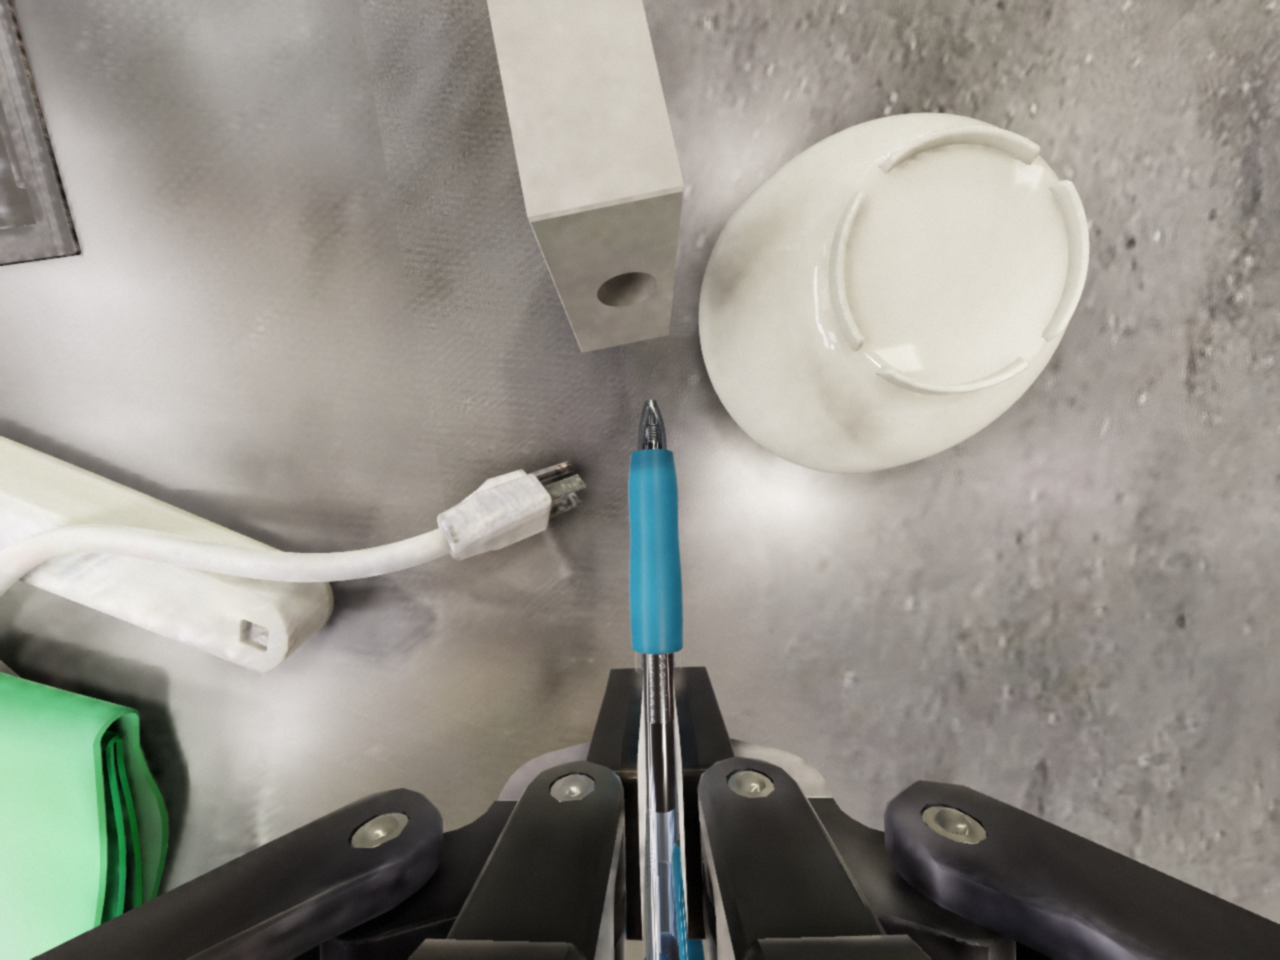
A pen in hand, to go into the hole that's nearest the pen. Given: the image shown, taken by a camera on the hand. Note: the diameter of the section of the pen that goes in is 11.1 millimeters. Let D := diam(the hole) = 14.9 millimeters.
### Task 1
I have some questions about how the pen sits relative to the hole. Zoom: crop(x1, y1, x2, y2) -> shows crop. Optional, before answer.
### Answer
crop(510, 210, 890, 590)
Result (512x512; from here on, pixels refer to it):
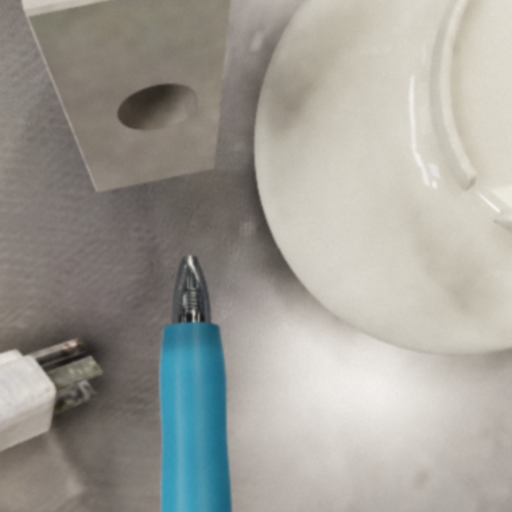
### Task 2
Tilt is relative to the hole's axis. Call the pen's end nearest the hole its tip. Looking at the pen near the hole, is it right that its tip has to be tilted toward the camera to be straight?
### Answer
Yes
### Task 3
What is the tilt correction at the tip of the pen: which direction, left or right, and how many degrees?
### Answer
Left, 10°
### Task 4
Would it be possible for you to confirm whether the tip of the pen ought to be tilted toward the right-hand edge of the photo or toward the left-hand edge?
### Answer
It ought to be tilted toward the left-hand edge.
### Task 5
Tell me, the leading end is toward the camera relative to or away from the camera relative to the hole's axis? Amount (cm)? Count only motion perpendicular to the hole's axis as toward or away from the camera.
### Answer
0.31 cm toward
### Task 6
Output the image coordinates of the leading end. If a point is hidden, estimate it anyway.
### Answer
(189, 258)
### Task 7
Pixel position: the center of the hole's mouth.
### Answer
(158, 108)
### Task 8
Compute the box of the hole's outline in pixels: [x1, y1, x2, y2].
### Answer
[117, 83, 198, 130]
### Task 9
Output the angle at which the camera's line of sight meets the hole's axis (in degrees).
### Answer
61
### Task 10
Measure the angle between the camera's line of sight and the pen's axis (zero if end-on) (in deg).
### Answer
71
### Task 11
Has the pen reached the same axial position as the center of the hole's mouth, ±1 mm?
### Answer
no
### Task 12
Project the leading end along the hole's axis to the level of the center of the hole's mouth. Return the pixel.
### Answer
(156, 99)
